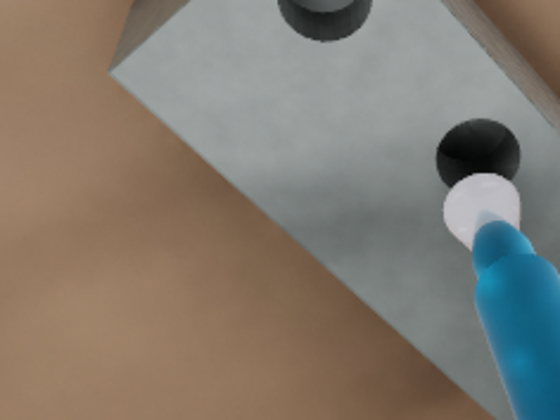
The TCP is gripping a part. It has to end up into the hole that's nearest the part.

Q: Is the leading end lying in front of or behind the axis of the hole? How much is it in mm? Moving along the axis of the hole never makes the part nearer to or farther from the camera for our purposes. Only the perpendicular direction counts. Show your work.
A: Leading end at (480, 204), hole at (478, 158)
Gap along the axis ≈ 10.8 mm
Pushed straight in, it lands at (472, 179)
Its miss has a component of 18.9 px away from the viewer
Scale that way ≈ 4.46 px/mm
Offset = 18.9 / 4.46 = 4.2 mm
So: behind, 4.2 mm

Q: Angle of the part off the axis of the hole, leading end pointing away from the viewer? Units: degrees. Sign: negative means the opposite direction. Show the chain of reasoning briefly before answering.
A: If it were straight, the part would be seen about 29° from end-on
It's seen about 27° from end-on
Its back end leans 29 - 27 = 2° toward the viewer, so its leading end points away from the viewer
So: 2

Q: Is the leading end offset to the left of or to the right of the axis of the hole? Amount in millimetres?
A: left, 2.3 mm

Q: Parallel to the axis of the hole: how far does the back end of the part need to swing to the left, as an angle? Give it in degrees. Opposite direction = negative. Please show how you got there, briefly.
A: Leading end at (480, 204)
50 mm back along its center line: (537, 339)
If it were straight, that would be at (523, 351)
The difference has a component of 17.2 px to the right
At about 6.38 px/mm, that's 17.2 / 6.38 = 2.7 mm
Its back end leans asin(2.7 / 50) = 3° that way, so its leading end points to the left
So: 3

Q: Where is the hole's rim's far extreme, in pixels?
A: (489, 194)

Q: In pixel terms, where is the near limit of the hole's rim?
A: (467, 120)

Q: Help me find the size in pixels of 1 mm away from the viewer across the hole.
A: 4.5

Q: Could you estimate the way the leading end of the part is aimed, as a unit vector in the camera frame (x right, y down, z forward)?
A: [-0.22, -0.45, 0.87]

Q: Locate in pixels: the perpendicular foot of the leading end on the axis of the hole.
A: (486, 182)
